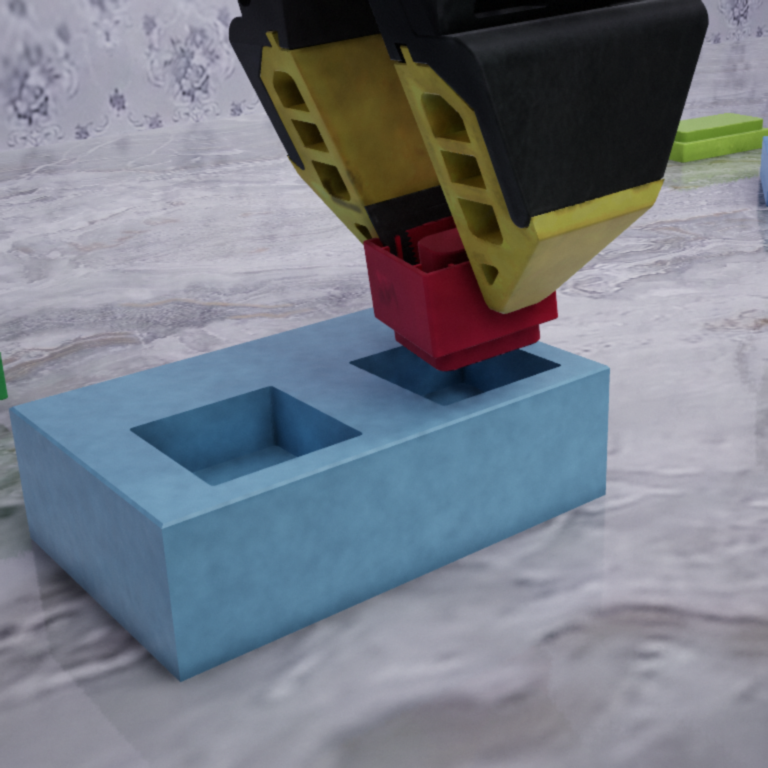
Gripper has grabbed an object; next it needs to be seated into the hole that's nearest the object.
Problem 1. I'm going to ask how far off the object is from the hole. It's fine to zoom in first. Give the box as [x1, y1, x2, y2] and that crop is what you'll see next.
[250, 20, 670, 440]
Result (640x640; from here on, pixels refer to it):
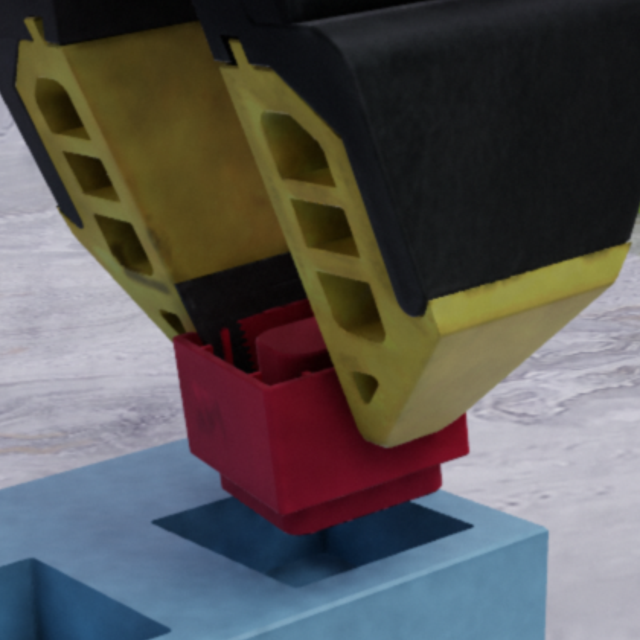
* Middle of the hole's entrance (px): (310, 524)
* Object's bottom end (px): (330, 486)
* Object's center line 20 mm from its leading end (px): (315, 363)
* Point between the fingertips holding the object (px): (327, 433)
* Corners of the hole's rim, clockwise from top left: (147, 521), (322, 468), (476, 526), (295, 588)
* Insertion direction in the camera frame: [0.04, 0.93, 0.38]
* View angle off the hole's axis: 69°
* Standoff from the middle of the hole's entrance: 5 mm
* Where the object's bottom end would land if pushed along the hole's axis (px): (330, 518)
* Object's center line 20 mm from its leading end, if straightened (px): (328, 359)

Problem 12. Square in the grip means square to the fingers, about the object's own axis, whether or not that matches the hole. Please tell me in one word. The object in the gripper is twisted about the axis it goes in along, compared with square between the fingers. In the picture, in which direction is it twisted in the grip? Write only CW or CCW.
CW

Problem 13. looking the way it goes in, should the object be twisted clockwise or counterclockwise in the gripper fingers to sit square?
counterclockwise

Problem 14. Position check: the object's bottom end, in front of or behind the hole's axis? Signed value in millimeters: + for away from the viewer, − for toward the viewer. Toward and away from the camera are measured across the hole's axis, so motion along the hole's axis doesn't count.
+2

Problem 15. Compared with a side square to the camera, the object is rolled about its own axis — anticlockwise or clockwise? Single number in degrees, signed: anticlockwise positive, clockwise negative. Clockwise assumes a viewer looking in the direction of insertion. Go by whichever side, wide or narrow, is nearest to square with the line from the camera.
+26

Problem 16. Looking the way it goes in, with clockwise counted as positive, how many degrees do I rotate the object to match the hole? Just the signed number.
-12

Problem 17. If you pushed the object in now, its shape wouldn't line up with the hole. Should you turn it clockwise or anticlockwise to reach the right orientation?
Turn it anticlockwise.

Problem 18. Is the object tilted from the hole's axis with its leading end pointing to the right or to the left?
Right

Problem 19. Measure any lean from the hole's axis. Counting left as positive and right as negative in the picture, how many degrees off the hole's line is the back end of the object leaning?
6°

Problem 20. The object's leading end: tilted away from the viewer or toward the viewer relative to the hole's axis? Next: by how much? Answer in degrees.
Away, 4°
